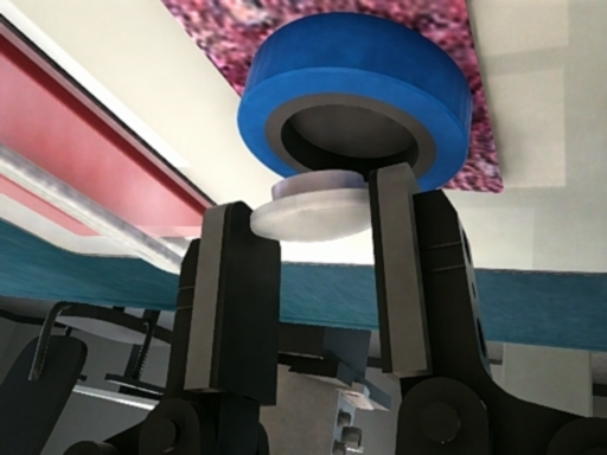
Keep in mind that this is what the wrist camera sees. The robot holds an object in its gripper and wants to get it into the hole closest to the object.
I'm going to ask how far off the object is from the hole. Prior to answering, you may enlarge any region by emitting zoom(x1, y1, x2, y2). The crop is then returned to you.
zoom(140, 0, 470, 330)
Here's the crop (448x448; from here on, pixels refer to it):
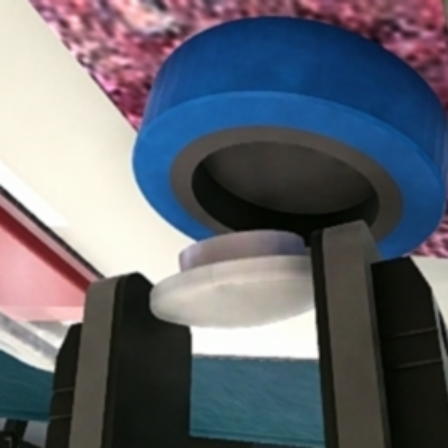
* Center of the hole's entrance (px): (283, 200)
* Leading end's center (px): (241, 250)
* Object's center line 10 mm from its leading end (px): (249, 314)
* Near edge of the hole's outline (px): (296, 144)
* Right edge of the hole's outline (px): (376, 218)
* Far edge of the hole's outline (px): (273, 243)
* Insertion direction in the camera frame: [0.20, -0.90, 0.38]
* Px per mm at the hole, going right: 6.2
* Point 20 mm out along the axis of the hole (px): (261, 312)
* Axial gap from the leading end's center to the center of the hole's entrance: 11.3 mm
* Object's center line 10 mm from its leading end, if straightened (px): (228, 309)
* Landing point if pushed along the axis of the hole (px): (254, 188)

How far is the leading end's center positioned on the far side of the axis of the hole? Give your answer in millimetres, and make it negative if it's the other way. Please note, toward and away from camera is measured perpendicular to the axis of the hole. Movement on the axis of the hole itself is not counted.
-1.8

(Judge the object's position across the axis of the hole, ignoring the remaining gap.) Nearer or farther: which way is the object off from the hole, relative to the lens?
Nearer

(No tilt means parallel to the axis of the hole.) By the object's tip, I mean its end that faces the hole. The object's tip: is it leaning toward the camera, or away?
toward
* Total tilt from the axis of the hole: 21°
